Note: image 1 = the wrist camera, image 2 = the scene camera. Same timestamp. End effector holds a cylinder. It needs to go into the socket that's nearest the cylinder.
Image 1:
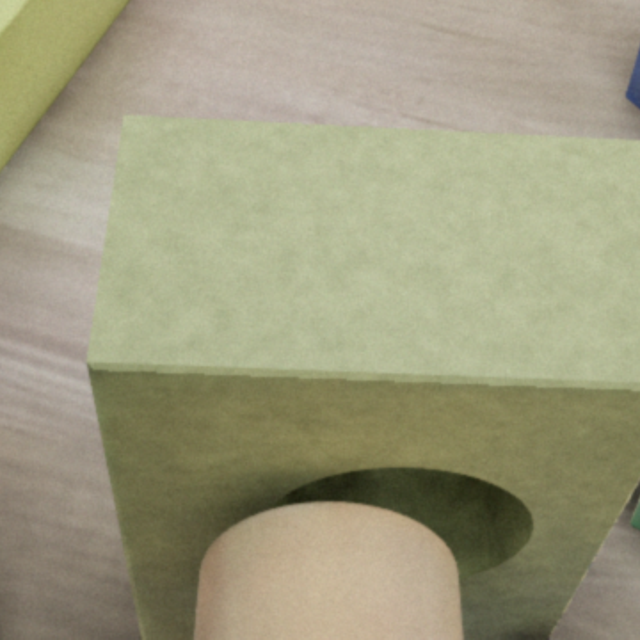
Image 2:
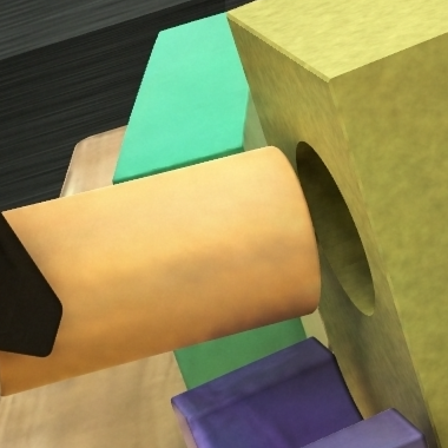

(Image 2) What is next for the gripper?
Swing the cylinder's back end 8° down in the image and 3° away from the camera, pivoting on its leading end. Shift the cylinder 3 mm down in the image and 10 mm towards the camera. Then slide it straight in.

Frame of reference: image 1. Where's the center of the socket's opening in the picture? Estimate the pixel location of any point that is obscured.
[396, 532]

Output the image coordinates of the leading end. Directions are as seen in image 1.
[328, 575]

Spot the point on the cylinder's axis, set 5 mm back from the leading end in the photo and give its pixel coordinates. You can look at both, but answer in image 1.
[327, 605]

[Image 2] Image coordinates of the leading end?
[293, 229]

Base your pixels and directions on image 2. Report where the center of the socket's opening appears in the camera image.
[334, 228]

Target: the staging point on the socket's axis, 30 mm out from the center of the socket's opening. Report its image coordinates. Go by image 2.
[214, 278]

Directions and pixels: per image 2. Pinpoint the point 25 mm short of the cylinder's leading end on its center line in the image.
[190, 254]

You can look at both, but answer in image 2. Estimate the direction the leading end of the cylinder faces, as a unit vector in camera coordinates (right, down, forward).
[0.95, -0.23, 0.22]

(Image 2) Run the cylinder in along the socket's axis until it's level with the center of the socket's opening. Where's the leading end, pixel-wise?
[320, 218]

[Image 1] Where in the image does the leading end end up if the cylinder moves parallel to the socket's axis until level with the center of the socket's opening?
[328, 531]

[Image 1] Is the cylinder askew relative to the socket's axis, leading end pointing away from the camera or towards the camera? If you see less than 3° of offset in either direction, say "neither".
Away
